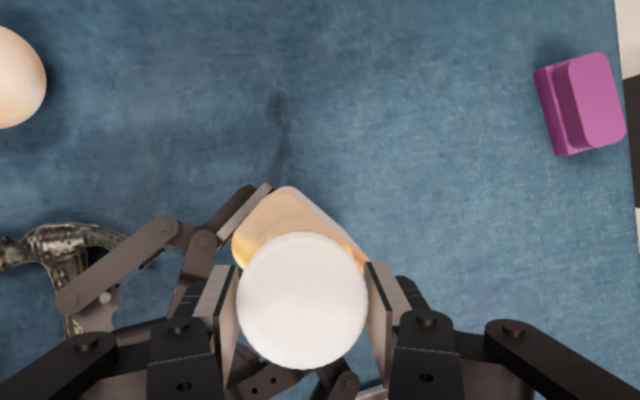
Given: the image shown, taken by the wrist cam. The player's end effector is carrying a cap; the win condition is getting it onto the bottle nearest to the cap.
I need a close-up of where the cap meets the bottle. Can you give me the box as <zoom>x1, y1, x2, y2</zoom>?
<zoom>210, 180, 410, 380</zoom>
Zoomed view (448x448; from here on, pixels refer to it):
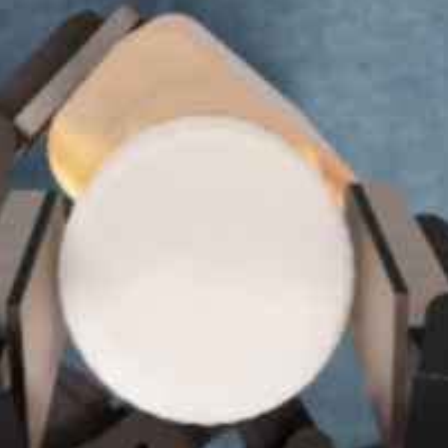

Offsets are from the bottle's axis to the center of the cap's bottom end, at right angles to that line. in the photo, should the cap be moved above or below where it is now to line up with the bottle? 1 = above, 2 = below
1

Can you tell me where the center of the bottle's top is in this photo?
(209, 214)

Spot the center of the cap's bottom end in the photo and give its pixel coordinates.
(206, 253)

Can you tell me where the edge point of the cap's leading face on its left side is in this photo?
(67, 255)

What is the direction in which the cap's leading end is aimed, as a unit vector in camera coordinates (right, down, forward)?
[-0.04, -0.02, 1.00]

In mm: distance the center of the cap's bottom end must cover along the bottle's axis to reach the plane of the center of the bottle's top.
Can't tell exactly when looking along the axis: about 17 to 37 mm. A side view would settle it.

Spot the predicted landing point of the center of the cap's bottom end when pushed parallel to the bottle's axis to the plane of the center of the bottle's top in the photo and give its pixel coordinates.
(205, 225)

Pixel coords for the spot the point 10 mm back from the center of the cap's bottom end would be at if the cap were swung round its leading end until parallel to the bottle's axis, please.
(207, 270)
